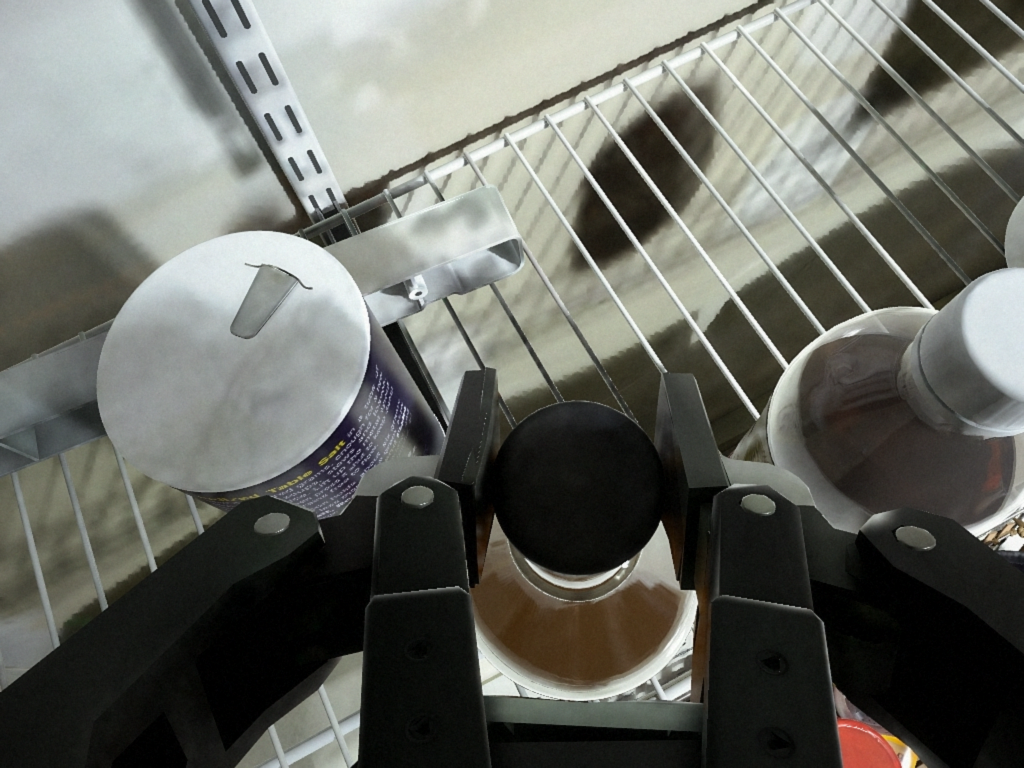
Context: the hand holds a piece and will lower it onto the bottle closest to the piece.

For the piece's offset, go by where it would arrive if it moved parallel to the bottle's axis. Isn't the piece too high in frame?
Yes

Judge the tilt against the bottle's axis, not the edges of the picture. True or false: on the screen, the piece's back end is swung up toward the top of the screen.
False
